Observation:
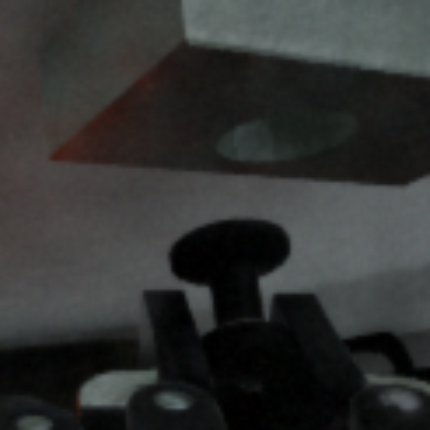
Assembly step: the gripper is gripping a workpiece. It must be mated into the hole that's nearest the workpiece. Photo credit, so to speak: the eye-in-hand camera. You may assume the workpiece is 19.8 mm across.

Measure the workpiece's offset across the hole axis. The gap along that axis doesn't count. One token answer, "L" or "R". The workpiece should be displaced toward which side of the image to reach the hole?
R

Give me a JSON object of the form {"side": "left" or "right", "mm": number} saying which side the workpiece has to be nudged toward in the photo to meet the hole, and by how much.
{"side": "right", "mm": 11.7}

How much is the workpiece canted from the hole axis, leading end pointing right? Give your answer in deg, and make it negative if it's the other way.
-2.4

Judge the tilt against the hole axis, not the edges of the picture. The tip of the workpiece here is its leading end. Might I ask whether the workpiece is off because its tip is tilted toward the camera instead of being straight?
No

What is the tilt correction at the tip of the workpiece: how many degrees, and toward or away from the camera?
11.8° toward the camera

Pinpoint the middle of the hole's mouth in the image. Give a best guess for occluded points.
[286, 137]

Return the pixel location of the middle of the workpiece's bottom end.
[227, 245]

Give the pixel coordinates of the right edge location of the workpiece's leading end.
[288, 234]

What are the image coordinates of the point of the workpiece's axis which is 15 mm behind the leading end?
[241, 328]

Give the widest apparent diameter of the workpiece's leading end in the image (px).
121

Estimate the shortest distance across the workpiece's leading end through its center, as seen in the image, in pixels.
52

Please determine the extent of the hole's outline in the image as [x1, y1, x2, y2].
[217, 109, 357, 162]

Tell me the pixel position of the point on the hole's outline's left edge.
[216, 149]

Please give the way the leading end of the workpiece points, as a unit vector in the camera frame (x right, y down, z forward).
[-0.08, -0.92, 0.39]

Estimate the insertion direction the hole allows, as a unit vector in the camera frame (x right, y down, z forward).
[-0.08, -0.98, 0.19]

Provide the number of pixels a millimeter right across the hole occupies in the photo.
6.1

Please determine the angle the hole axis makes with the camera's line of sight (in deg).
70.6

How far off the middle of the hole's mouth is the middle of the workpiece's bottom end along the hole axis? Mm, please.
17.6 mm

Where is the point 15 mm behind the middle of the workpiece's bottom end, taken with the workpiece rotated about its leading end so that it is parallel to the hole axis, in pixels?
[238, 334]

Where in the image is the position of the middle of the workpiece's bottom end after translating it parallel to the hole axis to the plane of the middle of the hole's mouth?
[215, 145]

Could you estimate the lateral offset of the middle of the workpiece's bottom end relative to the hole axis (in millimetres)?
11.9
